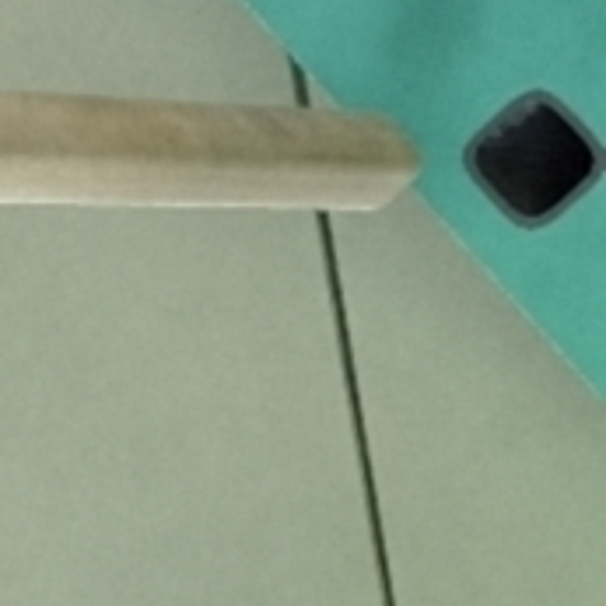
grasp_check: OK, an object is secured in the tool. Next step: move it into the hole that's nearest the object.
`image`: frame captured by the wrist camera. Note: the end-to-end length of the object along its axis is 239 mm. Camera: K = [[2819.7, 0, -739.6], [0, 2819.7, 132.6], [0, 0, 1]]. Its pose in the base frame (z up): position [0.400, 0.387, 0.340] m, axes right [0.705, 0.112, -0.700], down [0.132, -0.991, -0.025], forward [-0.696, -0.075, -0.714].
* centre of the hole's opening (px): [533, 159]
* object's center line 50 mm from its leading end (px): [131, 152]
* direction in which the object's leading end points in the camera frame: [0.73, 0.02, 0.68]

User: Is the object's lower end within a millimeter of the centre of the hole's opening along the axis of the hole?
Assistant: no
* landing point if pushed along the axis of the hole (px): [400, 161]

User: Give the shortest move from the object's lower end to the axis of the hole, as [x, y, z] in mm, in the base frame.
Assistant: [13.6, 2.1, 0.0]

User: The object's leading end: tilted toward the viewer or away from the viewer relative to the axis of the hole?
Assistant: toward

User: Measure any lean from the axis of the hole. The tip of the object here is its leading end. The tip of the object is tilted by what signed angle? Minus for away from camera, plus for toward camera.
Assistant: +2°

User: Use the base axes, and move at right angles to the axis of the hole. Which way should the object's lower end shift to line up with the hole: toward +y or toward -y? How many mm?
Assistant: +y, 2 mm

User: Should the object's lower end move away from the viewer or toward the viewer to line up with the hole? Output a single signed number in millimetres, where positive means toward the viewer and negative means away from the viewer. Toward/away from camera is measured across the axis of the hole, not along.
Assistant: +14

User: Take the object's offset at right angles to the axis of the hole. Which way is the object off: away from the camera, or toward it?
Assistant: away

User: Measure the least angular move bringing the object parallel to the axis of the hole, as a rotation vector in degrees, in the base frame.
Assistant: [0, 2, 0]
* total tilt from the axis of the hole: 2°
